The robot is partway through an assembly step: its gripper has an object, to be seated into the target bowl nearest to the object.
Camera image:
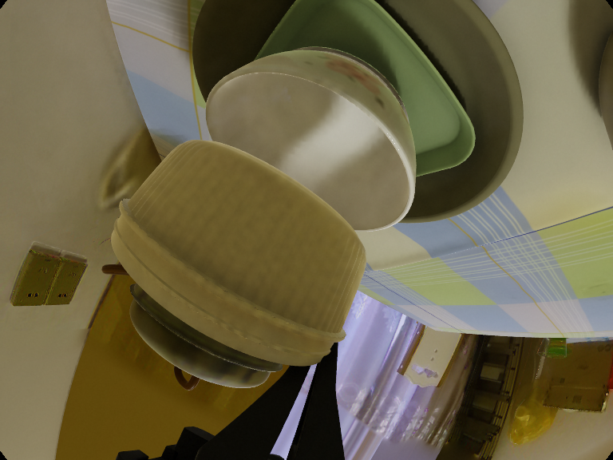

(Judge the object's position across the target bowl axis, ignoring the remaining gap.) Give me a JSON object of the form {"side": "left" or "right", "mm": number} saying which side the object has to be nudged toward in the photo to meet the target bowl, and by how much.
{"side": "right", "mm": 2.0}

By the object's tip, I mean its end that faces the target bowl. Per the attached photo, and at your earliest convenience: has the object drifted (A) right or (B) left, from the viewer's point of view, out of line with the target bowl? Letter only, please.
B

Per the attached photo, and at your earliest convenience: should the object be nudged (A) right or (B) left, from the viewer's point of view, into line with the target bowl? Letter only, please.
A

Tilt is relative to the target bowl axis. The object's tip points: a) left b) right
b

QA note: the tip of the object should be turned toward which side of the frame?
Left

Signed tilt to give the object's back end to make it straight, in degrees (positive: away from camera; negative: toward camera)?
-11°

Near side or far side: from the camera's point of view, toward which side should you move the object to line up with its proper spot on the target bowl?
Far side

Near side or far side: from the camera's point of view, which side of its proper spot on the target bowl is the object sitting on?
Near side
